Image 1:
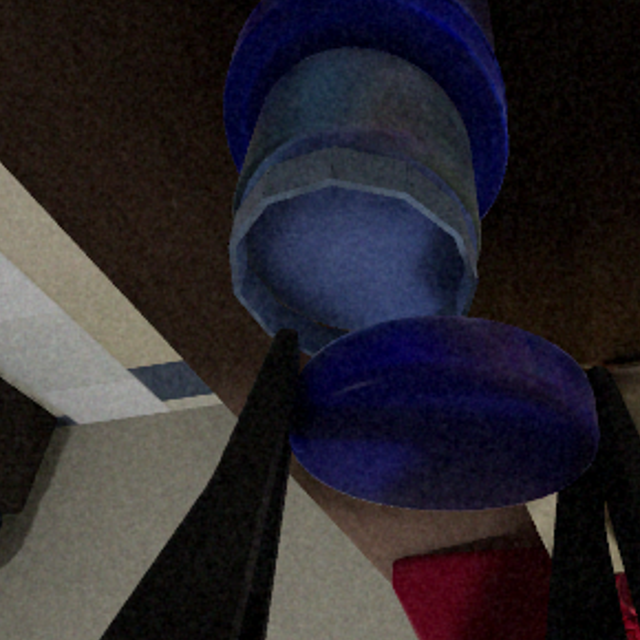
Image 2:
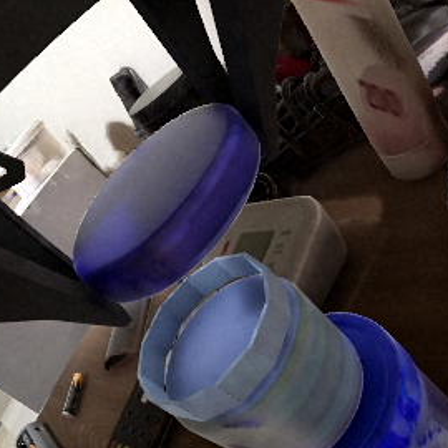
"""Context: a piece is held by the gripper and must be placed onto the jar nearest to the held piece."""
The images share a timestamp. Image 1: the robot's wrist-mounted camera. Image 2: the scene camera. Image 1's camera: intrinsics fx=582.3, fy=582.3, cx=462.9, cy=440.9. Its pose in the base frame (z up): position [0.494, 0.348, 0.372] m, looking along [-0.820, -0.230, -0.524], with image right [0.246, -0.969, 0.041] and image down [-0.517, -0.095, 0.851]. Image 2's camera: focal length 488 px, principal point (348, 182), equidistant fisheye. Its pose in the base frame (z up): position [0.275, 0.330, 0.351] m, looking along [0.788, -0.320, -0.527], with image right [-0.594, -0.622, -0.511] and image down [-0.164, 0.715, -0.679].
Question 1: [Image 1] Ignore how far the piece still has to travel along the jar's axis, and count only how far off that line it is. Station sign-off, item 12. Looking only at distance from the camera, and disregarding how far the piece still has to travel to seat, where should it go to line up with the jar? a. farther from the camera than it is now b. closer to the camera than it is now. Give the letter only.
b
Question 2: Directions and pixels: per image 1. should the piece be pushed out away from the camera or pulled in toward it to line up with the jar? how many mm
pulled in toward the camera, 3.0 mm
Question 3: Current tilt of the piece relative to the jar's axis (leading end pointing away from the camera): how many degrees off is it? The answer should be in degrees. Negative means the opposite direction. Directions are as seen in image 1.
-4
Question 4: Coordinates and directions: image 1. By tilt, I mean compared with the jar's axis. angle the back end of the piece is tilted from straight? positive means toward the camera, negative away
-4°
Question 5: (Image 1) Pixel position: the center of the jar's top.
(356, 289)
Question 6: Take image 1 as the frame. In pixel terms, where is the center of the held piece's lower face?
(443, 403)
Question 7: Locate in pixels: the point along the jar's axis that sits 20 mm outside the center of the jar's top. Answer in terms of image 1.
(350, 359)
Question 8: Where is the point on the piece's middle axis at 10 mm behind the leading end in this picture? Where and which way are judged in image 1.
(443, 447)
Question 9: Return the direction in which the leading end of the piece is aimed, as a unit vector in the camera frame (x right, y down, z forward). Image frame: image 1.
[-0.02, -0.88, 0.47]
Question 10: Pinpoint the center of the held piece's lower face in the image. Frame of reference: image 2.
(176, 214)
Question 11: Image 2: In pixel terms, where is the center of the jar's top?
(198, 324)
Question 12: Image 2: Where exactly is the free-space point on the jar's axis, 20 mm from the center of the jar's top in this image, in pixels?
(149, 284)
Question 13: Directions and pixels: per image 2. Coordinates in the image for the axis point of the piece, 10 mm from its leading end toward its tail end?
(151, 190)
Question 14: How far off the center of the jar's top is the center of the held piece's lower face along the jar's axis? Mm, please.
28.1 mm
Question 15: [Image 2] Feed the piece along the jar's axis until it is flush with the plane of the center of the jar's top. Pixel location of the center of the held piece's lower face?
(240, 276)
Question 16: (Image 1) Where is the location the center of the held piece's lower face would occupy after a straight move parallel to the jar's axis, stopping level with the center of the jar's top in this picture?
(440, 303)
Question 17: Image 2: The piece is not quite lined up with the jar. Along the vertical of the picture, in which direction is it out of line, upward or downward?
Upward
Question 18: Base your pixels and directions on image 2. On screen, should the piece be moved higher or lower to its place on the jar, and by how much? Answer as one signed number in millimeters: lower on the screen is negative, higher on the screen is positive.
-19.2 mm
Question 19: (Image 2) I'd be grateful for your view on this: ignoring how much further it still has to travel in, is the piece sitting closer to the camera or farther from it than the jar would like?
closer
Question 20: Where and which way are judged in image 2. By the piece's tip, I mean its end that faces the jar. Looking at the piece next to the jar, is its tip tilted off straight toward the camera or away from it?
Its tip is tilted off away from the camera.
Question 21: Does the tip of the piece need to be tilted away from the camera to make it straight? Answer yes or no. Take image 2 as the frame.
no
